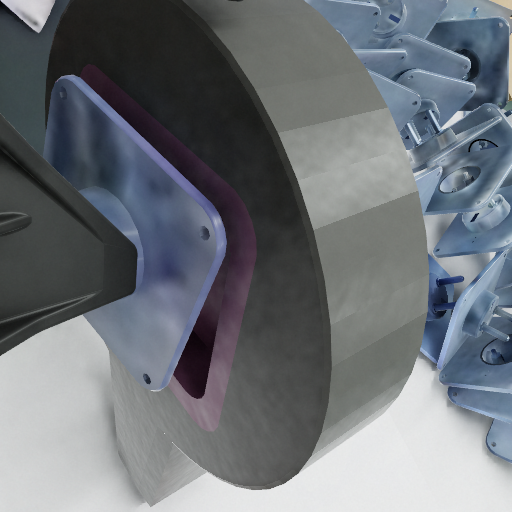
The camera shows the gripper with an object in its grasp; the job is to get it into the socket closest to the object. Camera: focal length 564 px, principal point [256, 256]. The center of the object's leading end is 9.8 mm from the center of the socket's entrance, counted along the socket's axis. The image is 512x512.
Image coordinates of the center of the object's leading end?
[117, 239]
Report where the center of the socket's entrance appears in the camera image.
[147, 253]
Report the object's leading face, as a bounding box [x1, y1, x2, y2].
[38, 60, 240, 399]
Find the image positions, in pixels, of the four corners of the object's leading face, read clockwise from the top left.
[65, 60], [240, 226], [163, 399], [38, 248]
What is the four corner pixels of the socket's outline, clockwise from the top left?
[91, 89], [236, 226], [201, 411], [93, 270]
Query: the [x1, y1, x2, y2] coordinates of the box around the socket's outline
[91, 89, 236, 411]
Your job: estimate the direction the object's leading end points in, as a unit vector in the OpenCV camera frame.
[0.66, -0.30, 0.69]
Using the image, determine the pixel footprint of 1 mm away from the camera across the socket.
1.5
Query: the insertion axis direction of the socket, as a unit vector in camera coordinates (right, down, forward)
[0.77, -0.30, 0.56]
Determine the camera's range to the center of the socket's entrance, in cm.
16.2 cm
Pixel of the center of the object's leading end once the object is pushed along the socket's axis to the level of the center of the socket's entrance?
[149, 229]
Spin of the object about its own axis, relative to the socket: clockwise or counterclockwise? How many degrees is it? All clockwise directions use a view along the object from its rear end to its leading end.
Clockwise, 8°
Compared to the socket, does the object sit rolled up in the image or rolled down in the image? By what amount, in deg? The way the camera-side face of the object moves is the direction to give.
Down, 8°
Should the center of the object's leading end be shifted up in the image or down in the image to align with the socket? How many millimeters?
Down, 6.1 mm
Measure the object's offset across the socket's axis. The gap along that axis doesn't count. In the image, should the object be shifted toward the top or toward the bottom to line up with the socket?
Toward the bottom
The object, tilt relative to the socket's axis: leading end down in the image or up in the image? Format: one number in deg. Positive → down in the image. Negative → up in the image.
-1
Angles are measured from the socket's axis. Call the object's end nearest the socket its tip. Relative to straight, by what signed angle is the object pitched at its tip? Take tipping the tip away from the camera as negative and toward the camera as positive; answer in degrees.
-10°
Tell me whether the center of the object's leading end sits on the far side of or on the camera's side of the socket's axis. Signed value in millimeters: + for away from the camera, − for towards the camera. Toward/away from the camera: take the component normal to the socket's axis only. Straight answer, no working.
-6.6
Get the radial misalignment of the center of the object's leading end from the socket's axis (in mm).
9.0 mm
